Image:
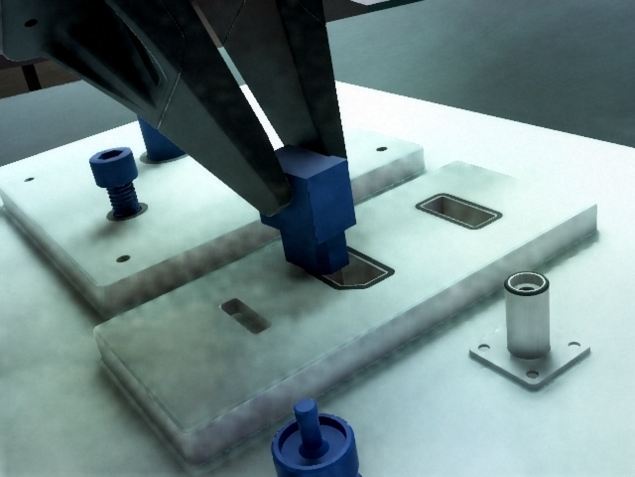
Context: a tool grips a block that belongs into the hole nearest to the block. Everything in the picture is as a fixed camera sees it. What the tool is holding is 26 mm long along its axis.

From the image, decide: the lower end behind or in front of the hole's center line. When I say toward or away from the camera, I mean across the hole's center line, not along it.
behind
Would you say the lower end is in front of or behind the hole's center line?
behind
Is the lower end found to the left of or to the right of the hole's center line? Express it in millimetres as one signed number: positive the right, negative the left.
-7
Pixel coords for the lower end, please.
(314, 261)
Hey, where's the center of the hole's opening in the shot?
(344, 267)
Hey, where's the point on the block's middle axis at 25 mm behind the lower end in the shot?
(297, 165)
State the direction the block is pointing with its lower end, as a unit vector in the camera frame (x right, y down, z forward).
[0.15, 0.88, 0.45]
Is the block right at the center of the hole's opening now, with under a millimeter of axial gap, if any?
yes
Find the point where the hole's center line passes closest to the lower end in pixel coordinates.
(344, 267)
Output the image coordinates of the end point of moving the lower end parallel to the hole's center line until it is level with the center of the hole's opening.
(314, 261)
